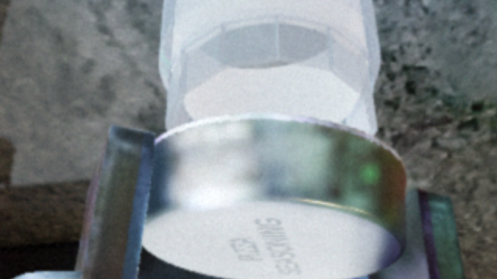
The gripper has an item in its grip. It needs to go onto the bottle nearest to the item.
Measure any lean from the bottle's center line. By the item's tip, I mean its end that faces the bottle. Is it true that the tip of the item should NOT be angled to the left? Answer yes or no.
no
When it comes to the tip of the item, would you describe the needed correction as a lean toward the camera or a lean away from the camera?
Away
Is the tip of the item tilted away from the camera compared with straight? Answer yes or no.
no
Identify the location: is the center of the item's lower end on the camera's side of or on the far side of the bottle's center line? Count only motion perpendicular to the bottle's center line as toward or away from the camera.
Camera's side
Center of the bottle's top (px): [272, 127]
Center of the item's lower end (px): [274, 169]
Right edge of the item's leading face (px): [404, 174]
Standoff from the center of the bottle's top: 10.9 mm
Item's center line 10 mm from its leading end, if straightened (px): [276, 219]
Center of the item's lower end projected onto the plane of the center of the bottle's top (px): [272, 120]
